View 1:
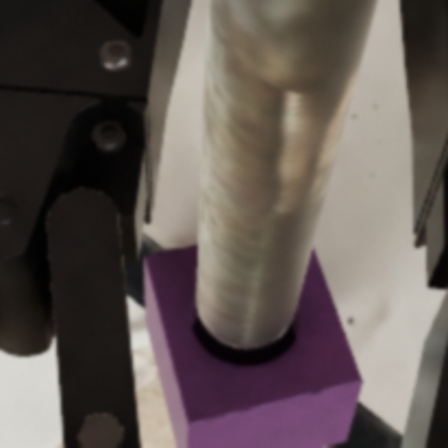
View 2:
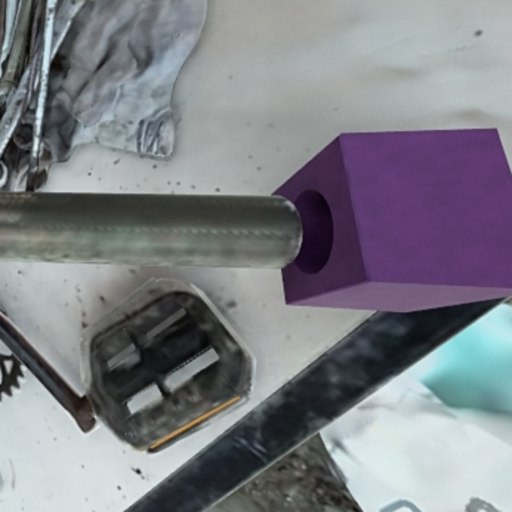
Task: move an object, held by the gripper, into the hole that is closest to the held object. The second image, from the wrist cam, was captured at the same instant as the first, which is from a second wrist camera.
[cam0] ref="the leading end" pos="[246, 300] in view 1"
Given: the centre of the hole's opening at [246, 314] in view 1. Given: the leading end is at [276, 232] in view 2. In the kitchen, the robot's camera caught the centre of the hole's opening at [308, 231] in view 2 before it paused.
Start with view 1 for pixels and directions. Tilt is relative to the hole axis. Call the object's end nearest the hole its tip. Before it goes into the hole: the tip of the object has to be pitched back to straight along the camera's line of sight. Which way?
Toward the lens

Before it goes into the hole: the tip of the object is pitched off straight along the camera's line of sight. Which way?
Away from the lens

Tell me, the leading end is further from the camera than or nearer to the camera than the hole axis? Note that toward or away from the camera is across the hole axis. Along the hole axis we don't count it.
nearer

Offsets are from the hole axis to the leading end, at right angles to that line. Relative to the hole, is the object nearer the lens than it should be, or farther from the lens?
Nearer
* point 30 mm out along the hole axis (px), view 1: [252, 258]
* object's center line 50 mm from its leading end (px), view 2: [139, 229]
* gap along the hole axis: 0.0111 m
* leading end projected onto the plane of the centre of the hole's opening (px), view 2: [311, 232]
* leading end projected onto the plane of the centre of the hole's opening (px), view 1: [244, 320]
